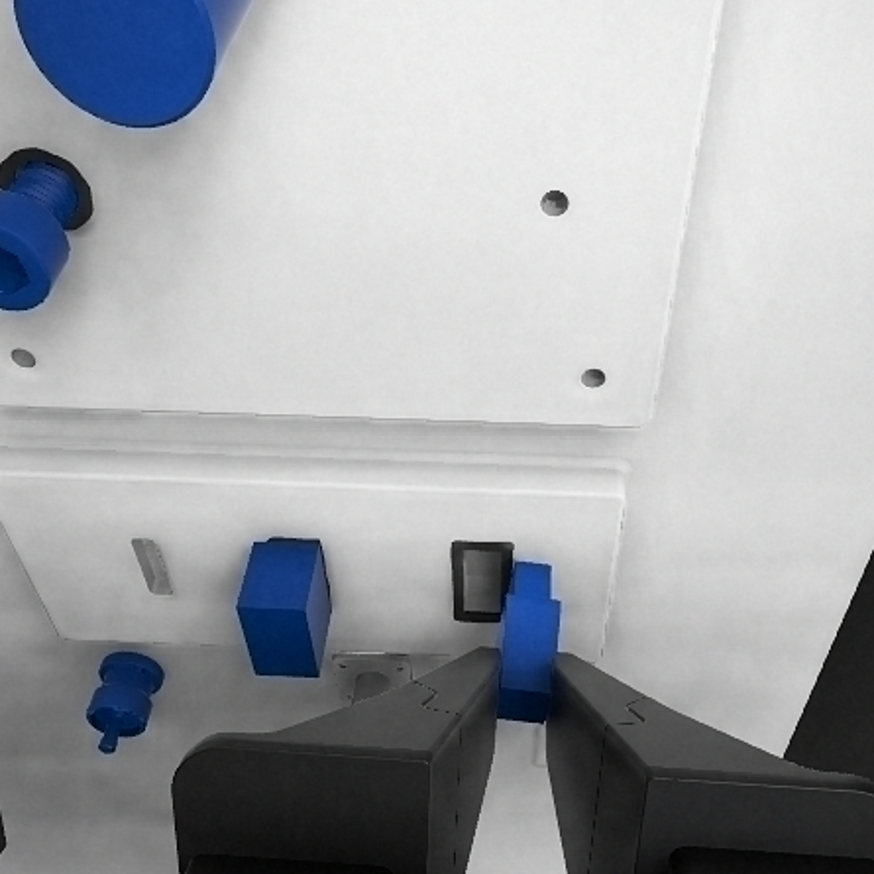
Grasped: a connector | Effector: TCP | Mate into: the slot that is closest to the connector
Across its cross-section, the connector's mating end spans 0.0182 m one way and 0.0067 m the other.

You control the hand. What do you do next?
Turn the connector 7° counterclockwise, as seen from its rear end. Move the connector 0.8 cm left. Then guide it straight in.
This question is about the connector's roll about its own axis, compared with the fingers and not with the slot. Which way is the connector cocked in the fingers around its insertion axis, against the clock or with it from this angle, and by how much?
With the clock, 6°
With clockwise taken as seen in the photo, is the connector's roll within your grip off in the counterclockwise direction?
No
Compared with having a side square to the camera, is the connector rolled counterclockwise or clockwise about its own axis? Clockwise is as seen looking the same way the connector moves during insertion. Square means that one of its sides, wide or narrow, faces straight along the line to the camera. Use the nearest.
Clockwise
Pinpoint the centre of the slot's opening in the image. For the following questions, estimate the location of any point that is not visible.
(482,584)
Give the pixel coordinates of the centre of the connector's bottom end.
(525,594)
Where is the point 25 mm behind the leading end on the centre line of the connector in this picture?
(522,702)
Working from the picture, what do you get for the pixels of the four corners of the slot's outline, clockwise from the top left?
(462,549), (502,551), (500,615), (463,614)
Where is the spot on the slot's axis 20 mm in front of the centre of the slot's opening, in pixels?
(476,669)
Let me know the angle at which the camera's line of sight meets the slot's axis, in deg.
50°
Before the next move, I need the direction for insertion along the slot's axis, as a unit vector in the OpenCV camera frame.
[0.05, -0.75, 0.66]
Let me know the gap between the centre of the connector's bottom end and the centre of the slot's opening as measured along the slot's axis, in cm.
0.2 cm
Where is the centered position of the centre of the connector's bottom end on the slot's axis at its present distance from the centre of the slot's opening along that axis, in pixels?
(481,593)
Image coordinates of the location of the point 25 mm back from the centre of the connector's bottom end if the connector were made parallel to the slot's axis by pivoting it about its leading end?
(522,704)
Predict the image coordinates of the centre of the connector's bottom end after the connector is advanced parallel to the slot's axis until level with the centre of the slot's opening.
(525,584)
